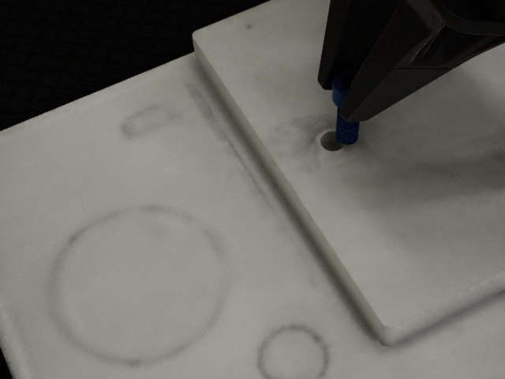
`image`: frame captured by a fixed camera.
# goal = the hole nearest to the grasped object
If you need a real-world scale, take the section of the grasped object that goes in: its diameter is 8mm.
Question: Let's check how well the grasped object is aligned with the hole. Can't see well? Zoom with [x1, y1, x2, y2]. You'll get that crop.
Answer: [300, 100, 400, 200]
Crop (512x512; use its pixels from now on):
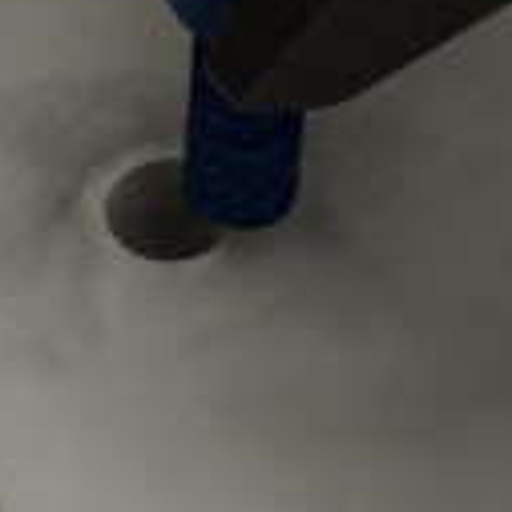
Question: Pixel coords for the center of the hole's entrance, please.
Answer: [169, 209]
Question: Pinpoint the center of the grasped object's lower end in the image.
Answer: [239, 190]
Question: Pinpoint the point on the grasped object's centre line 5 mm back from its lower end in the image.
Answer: [243, 141]
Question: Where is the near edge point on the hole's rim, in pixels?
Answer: [170, 259]
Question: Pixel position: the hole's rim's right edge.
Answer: [233, 208]
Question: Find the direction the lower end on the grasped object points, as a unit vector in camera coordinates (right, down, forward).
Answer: [0.01, 0.63, 0.77]
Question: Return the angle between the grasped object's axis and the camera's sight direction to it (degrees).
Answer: 42°
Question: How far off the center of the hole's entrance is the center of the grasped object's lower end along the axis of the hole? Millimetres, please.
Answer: 1 mm
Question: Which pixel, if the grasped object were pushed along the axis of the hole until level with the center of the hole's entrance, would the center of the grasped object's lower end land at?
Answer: [239, 203]
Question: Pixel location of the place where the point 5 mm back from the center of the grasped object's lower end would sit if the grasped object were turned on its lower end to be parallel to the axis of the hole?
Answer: [239, 144]
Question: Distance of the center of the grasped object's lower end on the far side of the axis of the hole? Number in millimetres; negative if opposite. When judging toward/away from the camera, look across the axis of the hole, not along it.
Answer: 0
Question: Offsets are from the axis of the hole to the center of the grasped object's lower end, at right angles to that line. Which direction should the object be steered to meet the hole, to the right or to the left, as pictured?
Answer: It should be steered to the left.
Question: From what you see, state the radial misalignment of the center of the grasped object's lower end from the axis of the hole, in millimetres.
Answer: 5 mm
